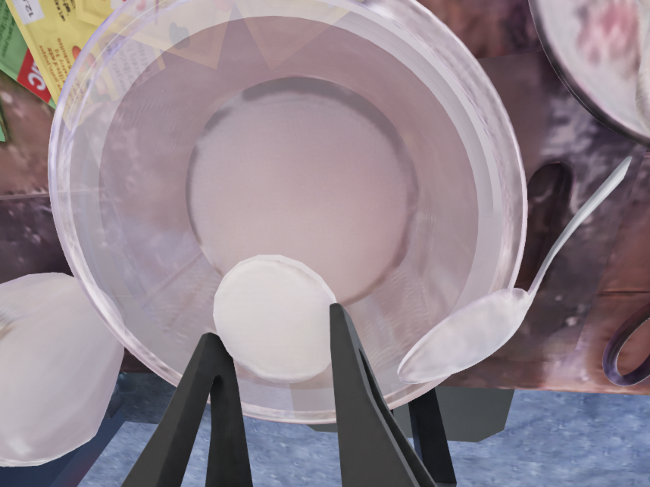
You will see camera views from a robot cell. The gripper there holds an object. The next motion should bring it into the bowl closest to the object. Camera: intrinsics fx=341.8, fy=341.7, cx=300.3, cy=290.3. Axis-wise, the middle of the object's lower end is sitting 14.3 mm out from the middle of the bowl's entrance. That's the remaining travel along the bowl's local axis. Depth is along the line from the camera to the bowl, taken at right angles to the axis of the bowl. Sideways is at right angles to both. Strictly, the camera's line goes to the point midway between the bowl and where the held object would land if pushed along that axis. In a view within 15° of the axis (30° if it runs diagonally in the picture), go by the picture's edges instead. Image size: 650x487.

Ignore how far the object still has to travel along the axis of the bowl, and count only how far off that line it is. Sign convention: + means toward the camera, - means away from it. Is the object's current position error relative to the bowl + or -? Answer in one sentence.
The error is -.

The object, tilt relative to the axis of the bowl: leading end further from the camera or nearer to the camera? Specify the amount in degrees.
Further, 1.4°

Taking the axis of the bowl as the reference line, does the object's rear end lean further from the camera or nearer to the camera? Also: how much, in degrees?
Nearer, 1.4°

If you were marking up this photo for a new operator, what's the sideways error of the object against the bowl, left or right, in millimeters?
Right, 12.3 mm
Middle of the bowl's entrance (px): x=268, y=265
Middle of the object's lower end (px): x=278, y=320
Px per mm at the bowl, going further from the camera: 2.3
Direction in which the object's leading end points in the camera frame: [0.15, -0.47, 0.87]
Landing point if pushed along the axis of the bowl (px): x=286, y=300
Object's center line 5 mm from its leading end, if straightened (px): x=275, y=328
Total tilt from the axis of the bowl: 1.4°
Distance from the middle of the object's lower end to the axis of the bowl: 16.7 mm
